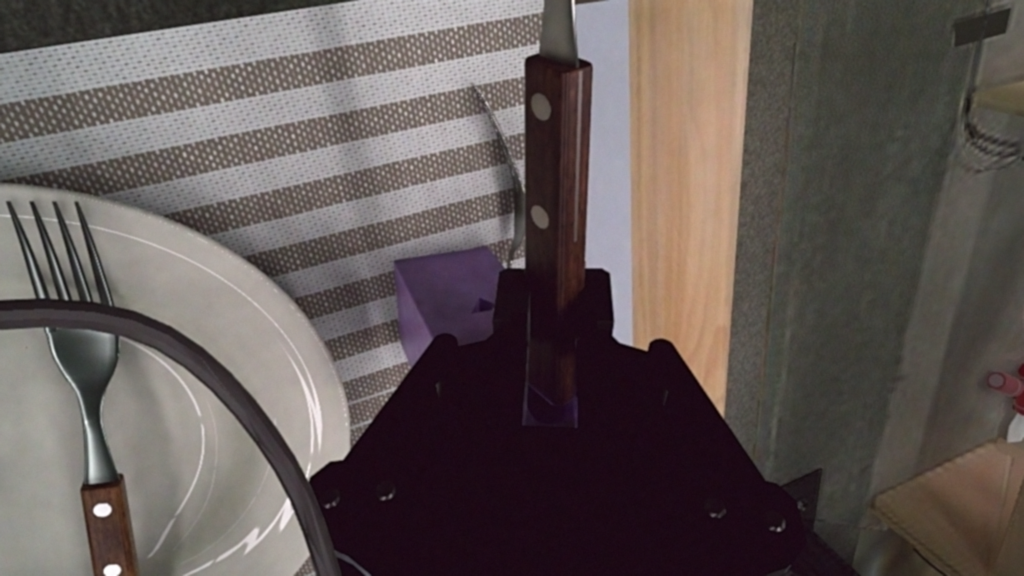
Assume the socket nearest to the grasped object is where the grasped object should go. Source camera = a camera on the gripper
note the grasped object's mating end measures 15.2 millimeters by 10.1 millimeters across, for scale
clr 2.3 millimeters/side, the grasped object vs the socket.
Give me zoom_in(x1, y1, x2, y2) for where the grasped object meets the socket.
zoom_in(400, 140, 710, 450)
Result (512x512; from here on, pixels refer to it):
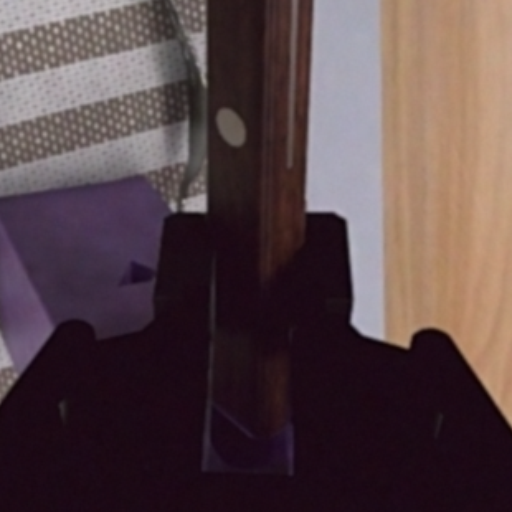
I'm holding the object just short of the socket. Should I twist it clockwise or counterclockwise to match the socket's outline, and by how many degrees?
Clockwise, 19 degrees.
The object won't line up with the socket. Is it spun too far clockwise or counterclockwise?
It's spun 19° too far counterclockwise.
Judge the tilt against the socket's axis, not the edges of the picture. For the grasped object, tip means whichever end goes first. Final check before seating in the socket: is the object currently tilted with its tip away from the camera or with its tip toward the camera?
It is tilted with its tip 11° away from the camera.
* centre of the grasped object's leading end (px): [250, 415]
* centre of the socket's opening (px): [248, 430]
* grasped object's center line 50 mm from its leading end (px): [256, 171]
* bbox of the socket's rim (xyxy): [195, 395, 303, 469]
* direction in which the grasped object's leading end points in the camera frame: [0.02, 0.80, 0.60]
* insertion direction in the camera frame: [0.00, 0.89, 0.45]
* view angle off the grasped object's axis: 44°
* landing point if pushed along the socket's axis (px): [250, 431]
